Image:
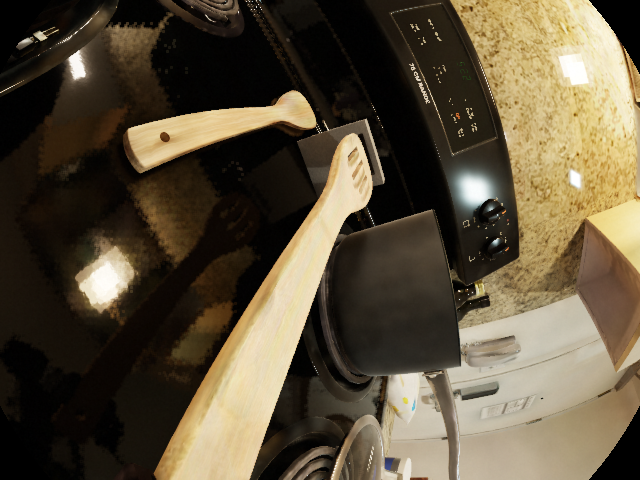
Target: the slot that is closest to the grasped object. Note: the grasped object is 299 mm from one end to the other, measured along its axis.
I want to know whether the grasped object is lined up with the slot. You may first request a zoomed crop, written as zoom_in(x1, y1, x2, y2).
zoom_in(290, 80, 450, 240)
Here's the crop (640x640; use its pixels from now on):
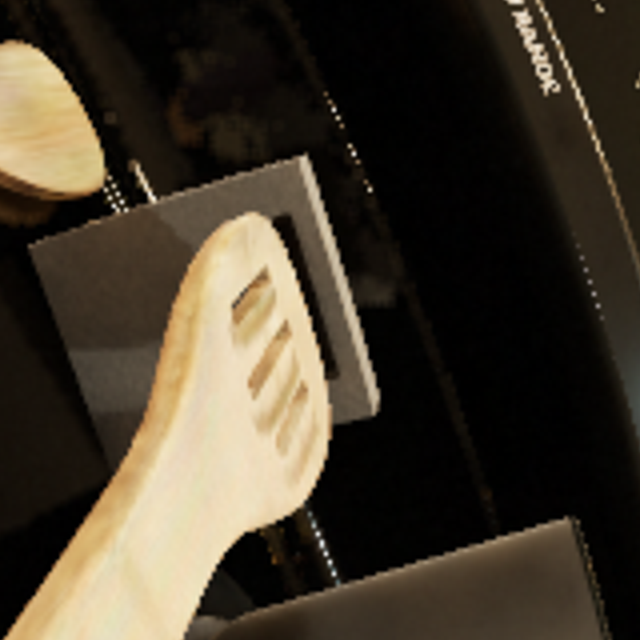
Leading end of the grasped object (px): (294, 305)
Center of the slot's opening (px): (299, 300)
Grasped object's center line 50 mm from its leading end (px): (263, 368)
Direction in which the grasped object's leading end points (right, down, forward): [0.28, -0.55, 0.78]
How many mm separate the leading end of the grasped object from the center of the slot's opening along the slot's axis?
Hard to tell from nearly end-on: about 4 to 31 mm. A look from the side would help.
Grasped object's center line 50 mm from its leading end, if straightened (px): (264, 350)
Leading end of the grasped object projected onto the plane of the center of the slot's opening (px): (303, 292)
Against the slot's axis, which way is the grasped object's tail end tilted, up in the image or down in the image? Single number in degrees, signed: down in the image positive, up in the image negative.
+4
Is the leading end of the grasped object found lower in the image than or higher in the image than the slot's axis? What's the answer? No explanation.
Higher
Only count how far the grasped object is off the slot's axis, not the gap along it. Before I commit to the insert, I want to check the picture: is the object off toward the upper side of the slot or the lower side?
It's off toward the upper side in the picture.
